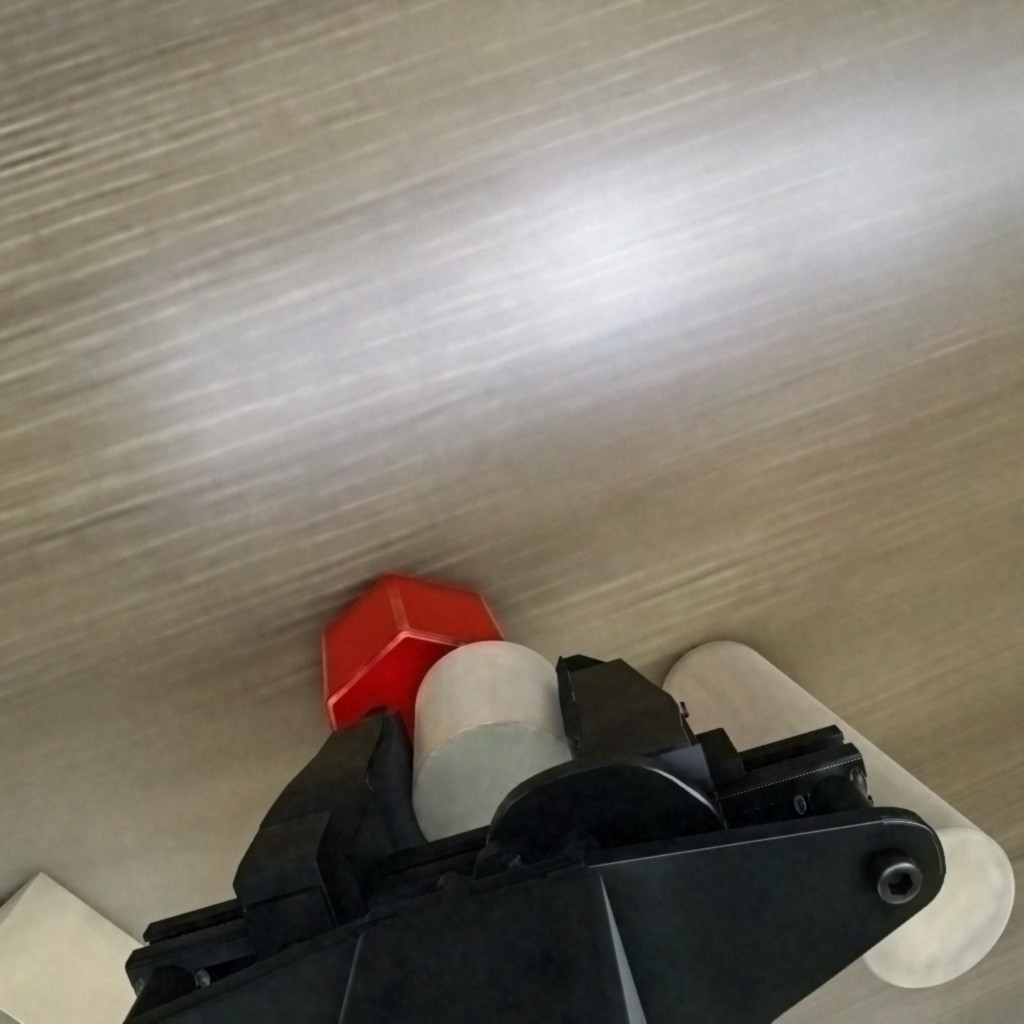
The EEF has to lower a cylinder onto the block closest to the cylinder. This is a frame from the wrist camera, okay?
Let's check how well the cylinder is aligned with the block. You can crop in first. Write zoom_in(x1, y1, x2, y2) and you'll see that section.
zoom_in(240, 380, 790, 930)
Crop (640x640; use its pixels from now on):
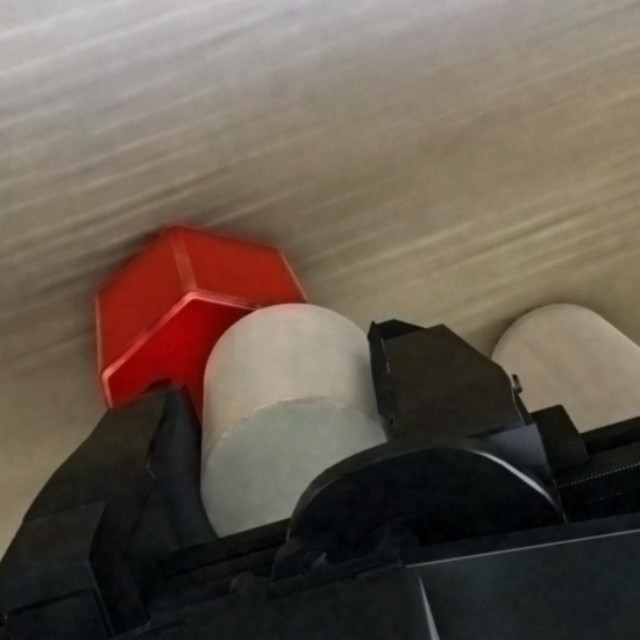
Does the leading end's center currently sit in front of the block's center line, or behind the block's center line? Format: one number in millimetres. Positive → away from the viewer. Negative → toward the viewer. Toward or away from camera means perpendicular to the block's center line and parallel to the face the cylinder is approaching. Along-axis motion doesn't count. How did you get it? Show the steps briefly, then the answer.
Leading end at (293,380), block at (222,403)
Gap along the axis ≈ 5.2 mm
Pushed straight on, it lands at (288,368)
Its miss has a component of 12.2 px toward the viewer
Scale that way ≈ 5.4 px/mm
Offset = 12.2 / 5.4 = 2.3 mm
Answer: -2.3
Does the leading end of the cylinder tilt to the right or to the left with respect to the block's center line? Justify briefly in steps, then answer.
Leading end at (293,380)
20 mm back along its center line: (299,451)
If it were straight, that would be at (316,436)
The difference has a component of 20.2 px to the left
At about 6.78 px/mm, that's 20.2 / 6.78 = 3.0 mm
Its tail end leans asin(3.0 / 20) = 9° that way, so its leading end points to the right
Answer: right
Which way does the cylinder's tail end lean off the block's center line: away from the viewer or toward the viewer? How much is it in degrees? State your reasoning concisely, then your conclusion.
If it were straight, the cylinder would be seen about 26° from end-on
It's seen about 31° from end-on
Its tail end leans 31 - 26 = 5° away from the viewer, so its leading end points toward the viewer
Answer: 5° away
